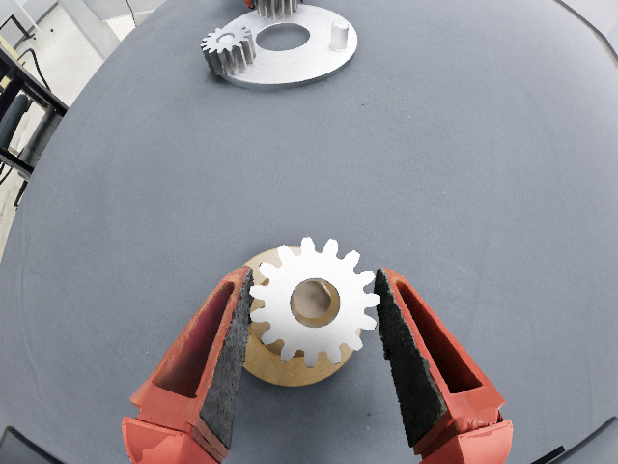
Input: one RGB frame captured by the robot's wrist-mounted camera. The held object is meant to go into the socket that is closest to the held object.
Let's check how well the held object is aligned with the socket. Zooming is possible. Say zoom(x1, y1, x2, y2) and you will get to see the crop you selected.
zoom(130, 140, 390, 400)
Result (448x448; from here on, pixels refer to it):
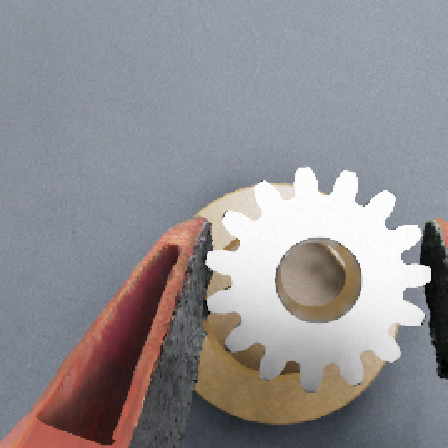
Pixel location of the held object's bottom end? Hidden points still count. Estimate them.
[313, 274]
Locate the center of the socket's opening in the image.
[275, 305]
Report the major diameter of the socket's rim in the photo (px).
156
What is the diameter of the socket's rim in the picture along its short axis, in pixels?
153
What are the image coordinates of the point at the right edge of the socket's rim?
[355, 305]
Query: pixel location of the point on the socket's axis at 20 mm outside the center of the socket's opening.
[269, 309]
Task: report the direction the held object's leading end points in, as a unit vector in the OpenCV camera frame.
[-0.03, 0.20, 0.98]
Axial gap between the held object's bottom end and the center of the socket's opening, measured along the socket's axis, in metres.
Hard to tell from nearly end-on: roughly 0.0240 to 0.0390 m. A look from the side would help.
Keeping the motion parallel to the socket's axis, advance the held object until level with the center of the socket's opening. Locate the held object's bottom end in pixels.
[313, 275]
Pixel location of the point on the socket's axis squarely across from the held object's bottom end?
[263, 313]
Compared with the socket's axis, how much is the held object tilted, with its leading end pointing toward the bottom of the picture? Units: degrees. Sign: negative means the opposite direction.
-3
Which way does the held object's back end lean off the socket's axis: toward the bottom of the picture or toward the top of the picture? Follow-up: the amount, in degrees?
3° down
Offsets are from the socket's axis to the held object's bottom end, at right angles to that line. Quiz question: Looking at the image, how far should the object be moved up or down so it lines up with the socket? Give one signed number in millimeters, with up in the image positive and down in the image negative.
-9.3 mm
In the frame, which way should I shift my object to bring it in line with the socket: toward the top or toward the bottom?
bottom
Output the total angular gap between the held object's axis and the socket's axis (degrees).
4
